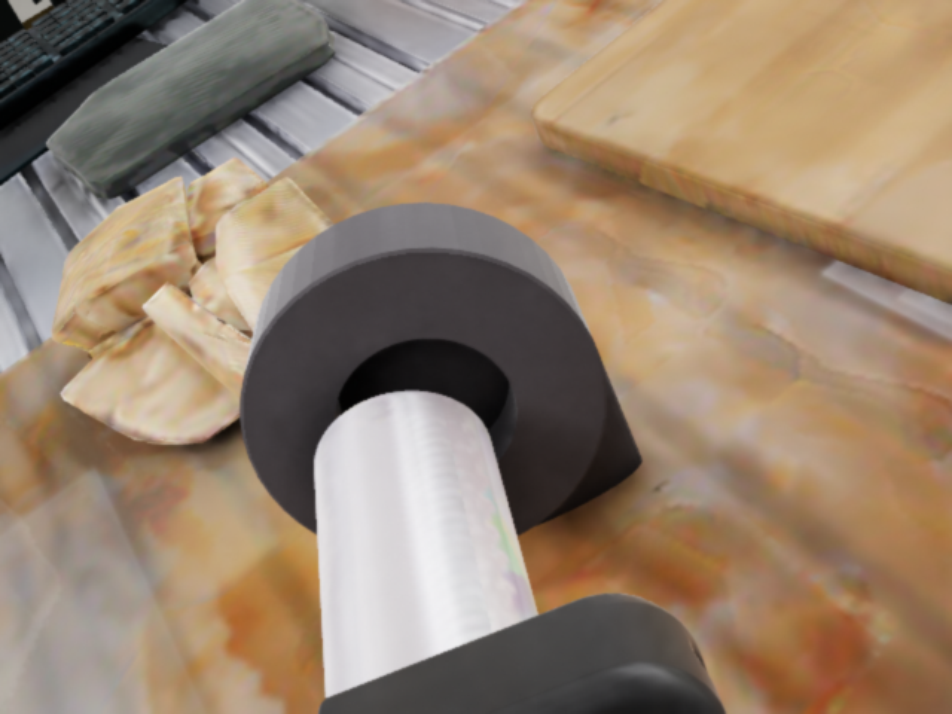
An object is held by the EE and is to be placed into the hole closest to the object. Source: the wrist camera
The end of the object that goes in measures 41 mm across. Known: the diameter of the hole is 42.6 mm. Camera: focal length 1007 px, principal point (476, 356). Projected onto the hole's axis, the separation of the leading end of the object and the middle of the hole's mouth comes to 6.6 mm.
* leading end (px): (403, 458)
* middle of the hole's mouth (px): (426, 419)
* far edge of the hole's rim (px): (431, 493)
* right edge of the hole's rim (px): (517, 412)
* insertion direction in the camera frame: [-0.09, -0.48, 0.87]
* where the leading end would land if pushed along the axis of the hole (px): (402, 442)
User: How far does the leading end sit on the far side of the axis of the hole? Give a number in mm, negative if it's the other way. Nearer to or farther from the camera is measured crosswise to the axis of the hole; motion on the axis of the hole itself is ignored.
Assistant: 5.9
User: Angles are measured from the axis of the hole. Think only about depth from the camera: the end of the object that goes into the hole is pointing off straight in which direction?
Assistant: Toward the camera
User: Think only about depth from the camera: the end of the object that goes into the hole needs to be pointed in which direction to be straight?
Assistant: Away from the camera
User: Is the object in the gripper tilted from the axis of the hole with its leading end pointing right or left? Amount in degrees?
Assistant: 4 degrees left
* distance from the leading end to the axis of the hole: 8.4 mm
